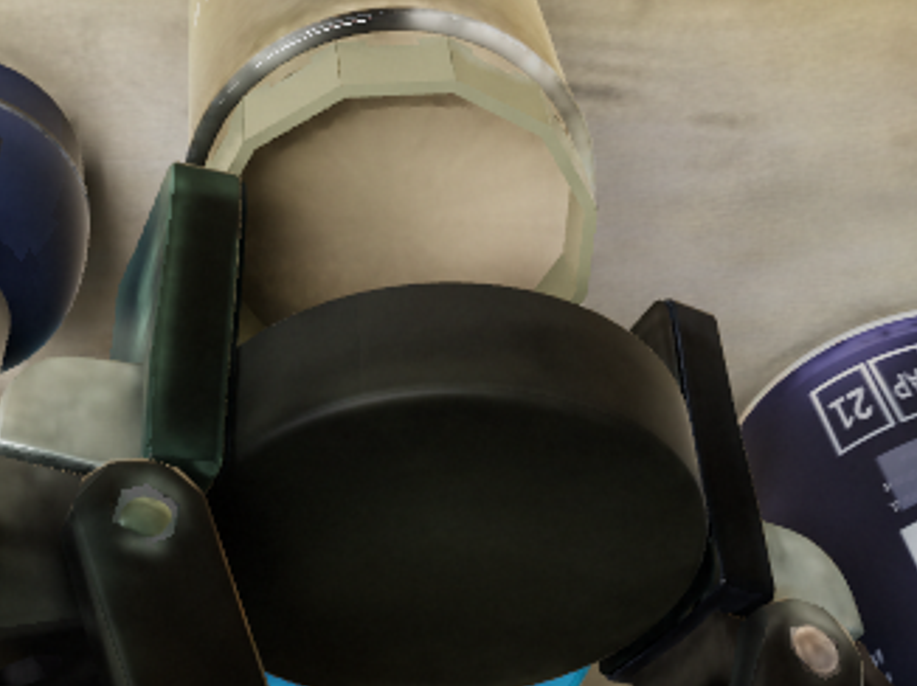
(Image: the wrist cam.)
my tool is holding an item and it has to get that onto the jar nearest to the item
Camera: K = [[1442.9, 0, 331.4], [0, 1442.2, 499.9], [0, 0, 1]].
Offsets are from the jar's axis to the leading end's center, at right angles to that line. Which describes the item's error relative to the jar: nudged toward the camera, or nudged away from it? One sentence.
It's nudged away from the camera.
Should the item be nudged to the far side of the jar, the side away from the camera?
No
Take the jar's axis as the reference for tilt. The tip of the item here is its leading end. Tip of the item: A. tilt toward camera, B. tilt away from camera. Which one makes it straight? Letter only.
B
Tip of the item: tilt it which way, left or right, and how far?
3° to the left
